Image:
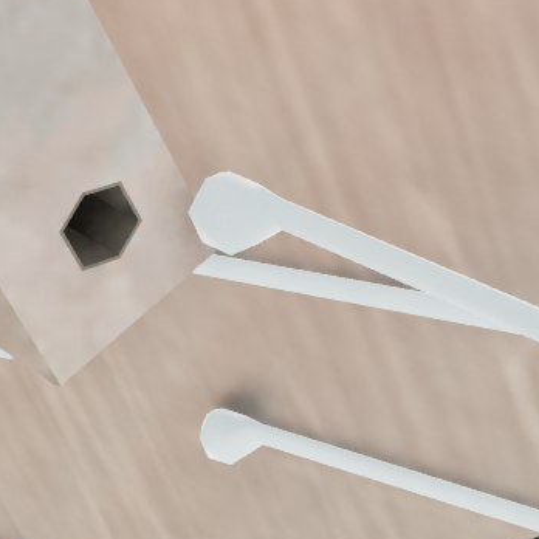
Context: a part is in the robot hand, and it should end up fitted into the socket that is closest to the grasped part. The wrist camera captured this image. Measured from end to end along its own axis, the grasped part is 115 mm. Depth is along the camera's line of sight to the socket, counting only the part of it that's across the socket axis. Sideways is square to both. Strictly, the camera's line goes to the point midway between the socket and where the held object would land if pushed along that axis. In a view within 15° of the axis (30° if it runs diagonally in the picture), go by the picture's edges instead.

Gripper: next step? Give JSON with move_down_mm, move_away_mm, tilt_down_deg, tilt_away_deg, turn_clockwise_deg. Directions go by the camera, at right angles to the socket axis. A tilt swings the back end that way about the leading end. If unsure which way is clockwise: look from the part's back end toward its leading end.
{"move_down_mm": 4.5, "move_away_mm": -0.8, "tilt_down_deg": 3, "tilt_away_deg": -7, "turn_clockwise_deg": 0}
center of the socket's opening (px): (101, 226)
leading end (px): (202, 201)
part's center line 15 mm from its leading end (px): (376, 277)
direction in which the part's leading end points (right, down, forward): [-0.74, -0.29, 0.60]
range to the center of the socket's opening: 14.9 cm
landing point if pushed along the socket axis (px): (144, 170)
